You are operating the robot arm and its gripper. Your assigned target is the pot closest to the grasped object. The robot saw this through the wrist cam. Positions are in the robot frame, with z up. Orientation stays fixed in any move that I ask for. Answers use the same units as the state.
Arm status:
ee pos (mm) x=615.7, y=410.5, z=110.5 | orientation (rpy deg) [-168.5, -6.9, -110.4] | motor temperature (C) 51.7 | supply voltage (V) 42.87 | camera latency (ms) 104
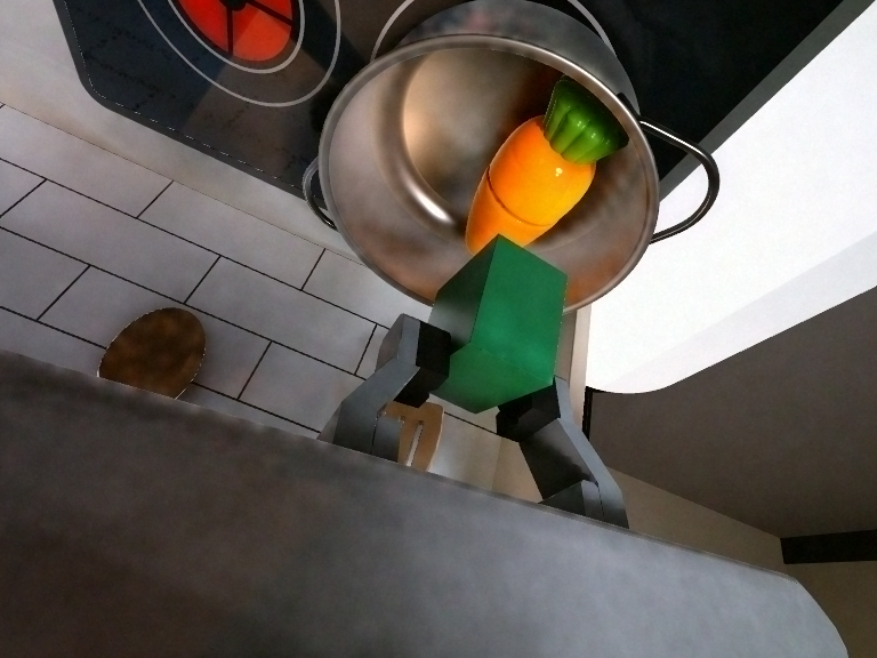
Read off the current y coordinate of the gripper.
410.5

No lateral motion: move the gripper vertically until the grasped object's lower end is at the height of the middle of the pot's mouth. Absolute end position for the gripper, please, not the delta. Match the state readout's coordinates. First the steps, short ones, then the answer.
Now at x=615.7, y=410.5, z=110.5
Move by x=0.0, y=0.0, z=-27.6
x: 615.7 + 0.0 = 615.7
y: 410.5 + 0.0 = 410.5
z: 110.5 - 27.6 = 82.9
Answer: x=615.7, y=410.5, z=82.9

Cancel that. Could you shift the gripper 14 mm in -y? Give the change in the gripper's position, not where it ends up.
x=0.0, y=-14.0, z=0.0
